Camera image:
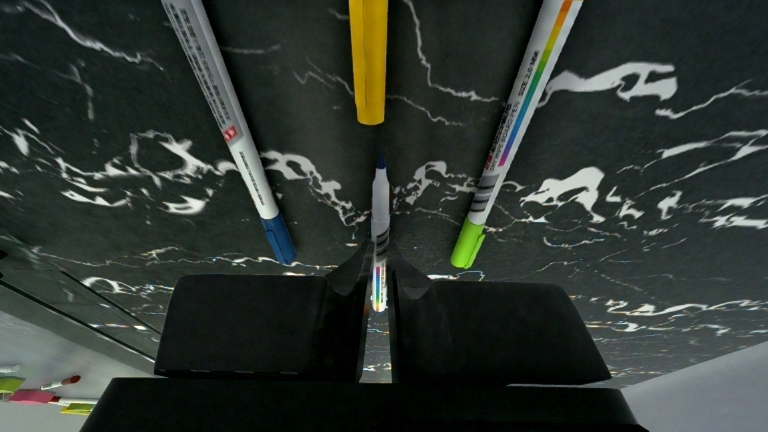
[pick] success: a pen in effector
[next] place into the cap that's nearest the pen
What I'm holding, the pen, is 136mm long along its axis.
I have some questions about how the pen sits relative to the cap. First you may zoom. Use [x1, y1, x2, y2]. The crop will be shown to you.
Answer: [330, 90, 440, 200]
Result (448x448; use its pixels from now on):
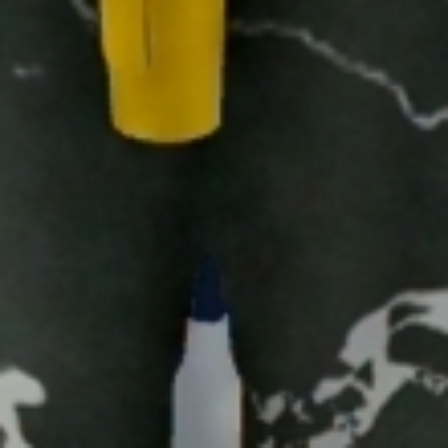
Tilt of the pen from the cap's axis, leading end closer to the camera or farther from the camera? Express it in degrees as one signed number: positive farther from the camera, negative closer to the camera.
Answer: 3
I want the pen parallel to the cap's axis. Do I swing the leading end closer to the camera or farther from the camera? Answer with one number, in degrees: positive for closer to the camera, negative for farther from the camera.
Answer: 3
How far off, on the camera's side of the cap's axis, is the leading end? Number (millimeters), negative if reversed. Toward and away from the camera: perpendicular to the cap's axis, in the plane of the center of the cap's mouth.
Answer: 4.5
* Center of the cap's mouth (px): (166, 120)
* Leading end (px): (209, 252)
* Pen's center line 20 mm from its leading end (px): (207, 408)
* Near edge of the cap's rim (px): (165, 139)
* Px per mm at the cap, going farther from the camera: 3.8
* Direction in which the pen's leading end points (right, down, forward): [0.02, -0.76, -0.64]
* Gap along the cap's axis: 12.3 mm
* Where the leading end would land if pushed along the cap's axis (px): (210, 138)
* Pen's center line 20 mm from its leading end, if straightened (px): (207, 403)
